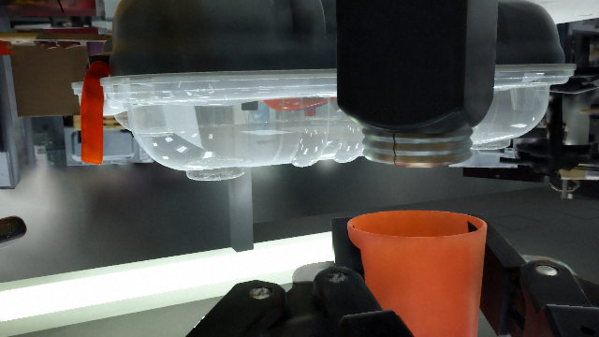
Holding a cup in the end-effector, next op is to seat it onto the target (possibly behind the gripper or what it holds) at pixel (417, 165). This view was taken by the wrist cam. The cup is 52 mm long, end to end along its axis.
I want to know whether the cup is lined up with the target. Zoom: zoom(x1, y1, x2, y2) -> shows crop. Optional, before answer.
zoom(230, 57, 510, 337)
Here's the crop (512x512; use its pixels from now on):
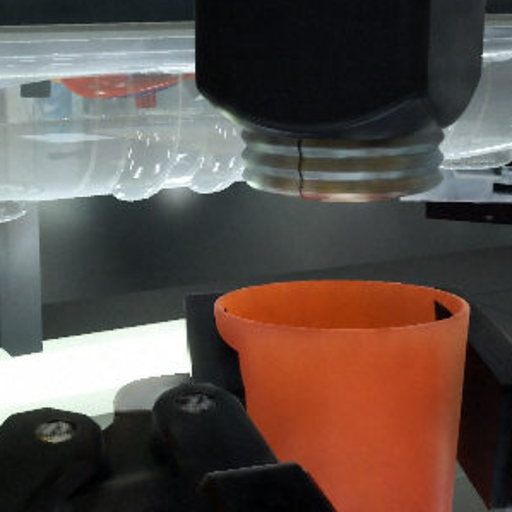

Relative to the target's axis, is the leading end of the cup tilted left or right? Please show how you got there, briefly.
Leading end at (337, 299)
30 mm back along its center line: (343, 477)
If it were straight, that would be at (335, 471)
The difference has a component of 8.4 px right
At about 6.16 px/mm, that's 8.4 / 6.16 = 1.4 mm
Its back end leans asin(1.4 / 30) = 3° that way, so its leading end points left
Final answer: Left

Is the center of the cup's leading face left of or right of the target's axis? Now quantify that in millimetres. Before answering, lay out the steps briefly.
Leading end at (337, 299), target at (341, 197)
Gap along the axis ≈ 17.1 mm
Pushed straight on, it lands at (339, 195)
Its miss has a component of 2.4 px left
Scale that way ≈ 6.46 px/mm
Offset = 2.4 / 6.46 = 0.4 mm
Final answer: Left, 0.4 mm

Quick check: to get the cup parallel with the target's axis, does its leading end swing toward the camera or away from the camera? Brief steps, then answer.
Leading end at (337, 299)
30 mm back along its center line: (343, 477)
If it were straight, that would be at (335, 471)
The difference has a component of 6.4 px toward the camera
At about 2.71 px/mm, that's 6.4 / 2.71 = 2.4 mm
Its back end leans asin(2.4 / 30) = 5° that way, so its leading end points away from the camera
Final answer: Toward
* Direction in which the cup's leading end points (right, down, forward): [-0.05, -1.00, -0.08]
